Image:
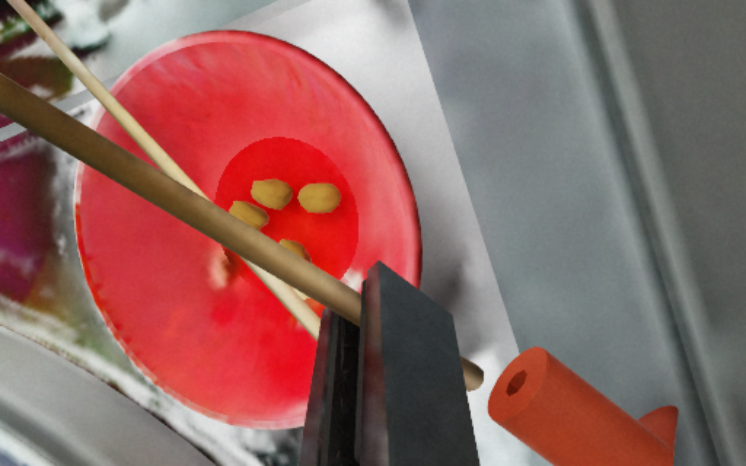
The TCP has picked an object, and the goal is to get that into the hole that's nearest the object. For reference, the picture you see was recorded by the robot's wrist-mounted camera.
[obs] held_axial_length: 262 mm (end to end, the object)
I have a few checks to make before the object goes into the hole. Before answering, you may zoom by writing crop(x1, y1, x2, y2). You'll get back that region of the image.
crop(430, 316, 580, 466)
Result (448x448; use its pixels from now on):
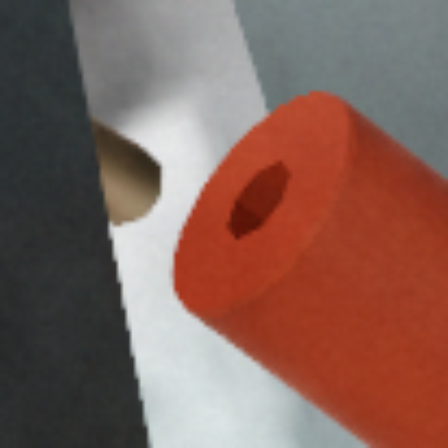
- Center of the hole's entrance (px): (258, 199)
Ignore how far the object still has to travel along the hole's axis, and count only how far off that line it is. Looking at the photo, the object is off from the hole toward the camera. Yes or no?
Yes
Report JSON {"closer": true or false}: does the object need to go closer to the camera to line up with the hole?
{"closer": false}
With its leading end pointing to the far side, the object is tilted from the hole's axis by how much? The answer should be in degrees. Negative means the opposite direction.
17
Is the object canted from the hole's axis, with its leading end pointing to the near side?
No
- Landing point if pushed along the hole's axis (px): (235, 265)
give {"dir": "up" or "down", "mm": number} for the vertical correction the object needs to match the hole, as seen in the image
{"dir": "up", "mm": 5.5}
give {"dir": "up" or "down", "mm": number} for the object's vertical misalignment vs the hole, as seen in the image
{"dir": "down", "mm": 5.5}
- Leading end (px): (141, 194)
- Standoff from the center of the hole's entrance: 10.2 mm
